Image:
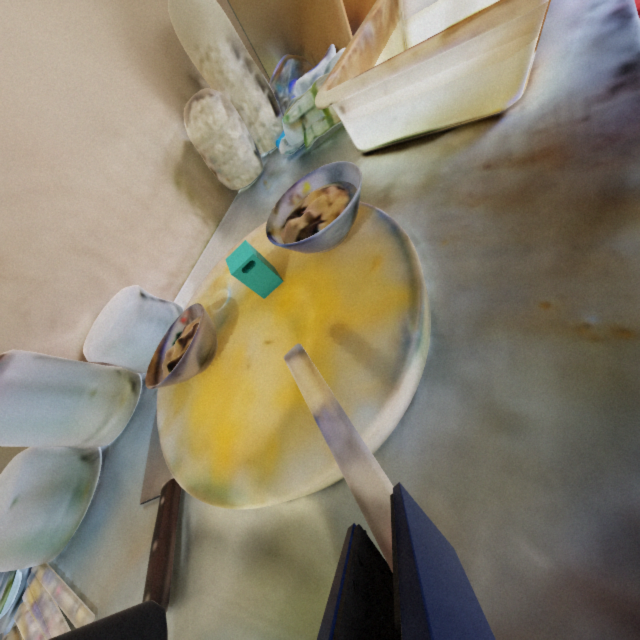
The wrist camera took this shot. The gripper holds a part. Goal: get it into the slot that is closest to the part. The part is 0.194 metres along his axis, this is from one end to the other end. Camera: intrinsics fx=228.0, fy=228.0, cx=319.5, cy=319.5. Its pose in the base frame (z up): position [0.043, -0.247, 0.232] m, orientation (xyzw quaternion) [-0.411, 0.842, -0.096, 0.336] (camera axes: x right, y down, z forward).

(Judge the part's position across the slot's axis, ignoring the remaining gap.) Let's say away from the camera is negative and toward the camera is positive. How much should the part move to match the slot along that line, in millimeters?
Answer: -7 mm

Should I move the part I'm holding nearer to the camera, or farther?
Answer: I should move it farther.

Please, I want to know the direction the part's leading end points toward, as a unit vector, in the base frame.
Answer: [0.99, 0.09, -0.13]

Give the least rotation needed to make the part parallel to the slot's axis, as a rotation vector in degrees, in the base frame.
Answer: [0, -8, -5]

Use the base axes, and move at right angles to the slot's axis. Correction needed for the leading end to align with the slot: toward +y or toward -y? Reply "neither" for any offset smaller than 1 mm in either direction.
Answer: +y

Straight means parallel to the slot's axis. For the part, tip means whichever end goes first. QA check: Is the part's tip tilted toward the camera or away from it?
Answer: The tip is tilted 9° away from the camera.

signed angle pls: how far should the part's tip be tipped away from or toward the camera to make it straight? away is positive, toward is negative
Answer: -9°

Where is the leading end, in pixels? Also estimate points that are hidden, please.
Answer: [292, 351]

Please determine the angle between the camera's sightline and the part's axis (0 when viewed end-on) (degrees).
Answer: 44°

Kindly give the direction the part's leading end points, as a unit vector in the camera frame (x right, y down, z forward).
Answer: [-0.44, -0.50, 0.75]

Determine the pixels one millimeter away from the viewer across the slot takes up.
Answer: 0.7

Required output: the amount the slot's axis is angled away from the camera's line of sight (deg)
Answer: 30°

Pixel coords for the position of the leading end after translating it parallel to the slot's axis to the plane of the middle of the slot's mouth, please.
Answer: [247, 262]

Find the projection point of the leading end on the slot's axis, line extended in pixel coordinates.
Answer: [293, 357]
